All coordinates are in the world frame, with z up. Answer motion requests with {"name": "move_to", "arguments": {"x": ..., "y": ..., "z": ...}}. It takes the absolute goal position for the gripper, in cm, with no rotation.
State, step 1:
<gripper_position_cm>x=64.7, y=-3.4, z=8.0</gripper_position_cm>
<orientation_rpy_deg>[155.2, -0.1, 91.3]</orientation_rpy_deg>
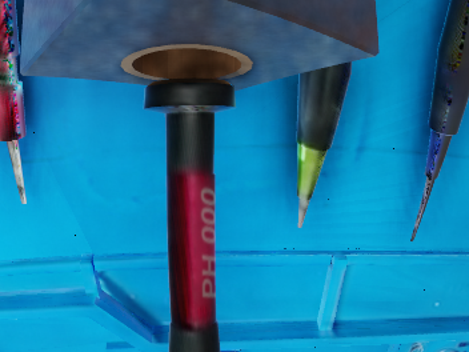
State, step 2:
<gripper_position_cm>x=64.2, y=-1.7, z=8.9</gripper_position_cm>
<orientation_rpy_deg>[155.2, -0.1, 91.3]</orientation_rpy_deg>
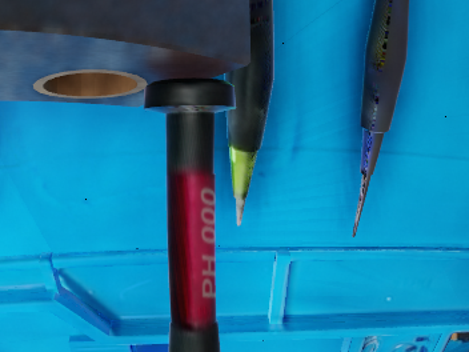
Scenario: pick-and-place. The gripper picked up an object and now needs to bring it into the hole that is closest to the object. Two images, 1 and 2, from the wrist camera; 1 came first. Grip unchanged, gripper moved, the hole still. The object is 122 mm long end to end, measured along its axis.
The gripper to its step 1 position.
{"name": "move_to", "arguments": {"x": 64.7, "y": -3.4, "z": 8.0}}
